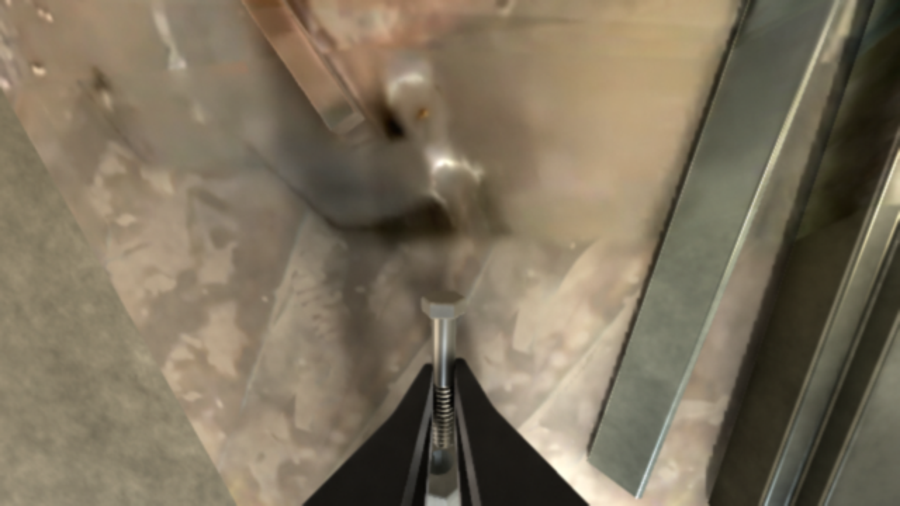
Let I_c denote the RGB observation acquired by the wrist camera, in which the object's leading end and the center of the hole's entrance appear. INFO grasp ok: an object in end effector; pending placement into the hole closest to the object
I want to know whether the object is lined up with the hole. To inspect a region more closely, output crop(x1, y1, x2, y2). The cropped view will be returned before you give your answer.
crop(370, 350, 520, 500)
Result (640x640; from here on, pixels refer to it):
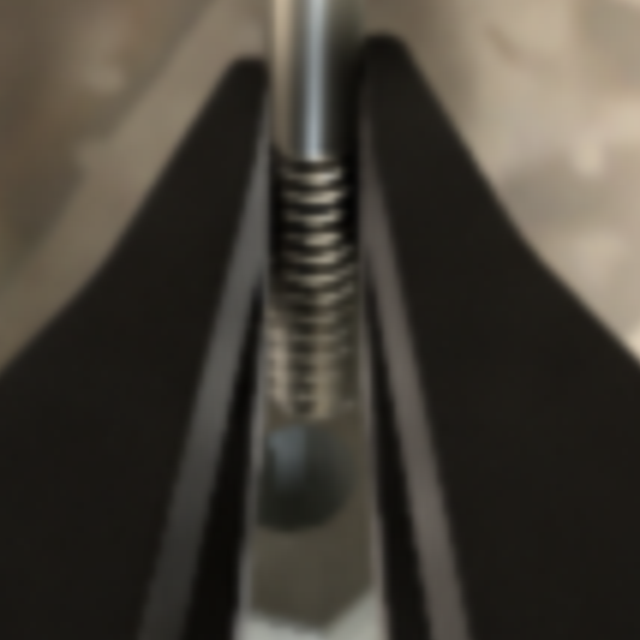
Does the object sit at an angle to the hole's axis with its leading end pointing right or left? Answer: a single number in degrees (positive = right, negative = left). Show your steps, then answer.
Leading end at (314, 387)
30 mm back along its center line: (314, 61)
If it were straight, that would be at (280, 62)
The difference has a component of 34.1 px right
At about 12.56 px/mm, that's 34.1 / 12.56 = 2.7 mm
Its rear end leans asin(2.7 / 30) = 5° that way, so its leading end points left
=> -5
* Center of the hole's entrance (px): (295, 476)
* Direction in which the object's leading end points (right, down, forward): [0.00, 0.98, 0.19]
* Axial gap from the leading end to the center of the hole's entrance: 8.3 mm
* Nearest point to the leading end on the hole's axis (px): (285, 392)
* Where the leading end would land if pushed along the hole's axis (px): (323, 472)
